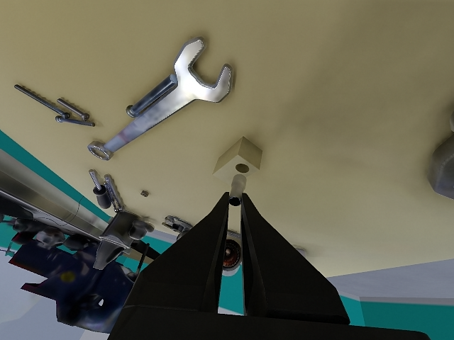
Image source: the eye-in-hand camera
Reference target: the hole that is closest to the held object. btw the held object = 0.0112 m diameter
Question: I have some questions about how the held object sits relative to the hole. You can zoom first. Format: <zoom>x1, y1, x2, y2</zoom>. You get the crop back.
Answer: <zoom>200, 140, 300, 240</zoom>
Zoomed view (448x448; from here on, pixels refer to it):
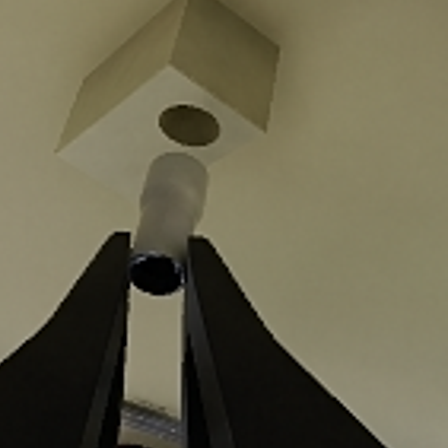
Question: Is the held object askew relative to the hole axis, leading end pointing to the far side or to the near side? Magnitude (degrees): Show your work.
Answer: If it were straight, the held object would be seen about 54° from end-on
It's seen about 39° from end-on
Its rear end leans 54 - 39 = 15° to the near side, so its leading end points to the far side
=> far side, 15°
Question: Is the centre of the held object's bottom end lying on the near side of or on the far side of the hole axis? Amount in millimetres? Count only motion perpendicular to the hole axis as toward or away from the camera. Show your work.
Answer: Leading end at [178, 175], hole at [189, 126]
Gap along the axis ≈ 10.4 mm
Pushed straight in, it lands at [189, 132]
Its miss has a component of 6.2 px to the far side
Scale that way ≈ 3.37 px/mm
Offset = 6.2 / 3.37 = 1.8 mm
=> far side, 1.8 mm
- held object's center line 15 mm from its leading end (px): [165, 232]
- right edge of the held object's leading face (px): [208, 183]
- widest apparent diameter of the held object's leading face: 62 px
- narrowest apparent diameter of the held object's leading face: 48 px
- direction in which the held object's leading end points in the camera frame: [0.20, -0.57, 0.80]
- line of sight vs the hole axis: 50°
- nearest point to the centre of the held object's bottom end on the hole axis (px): [178, 169]
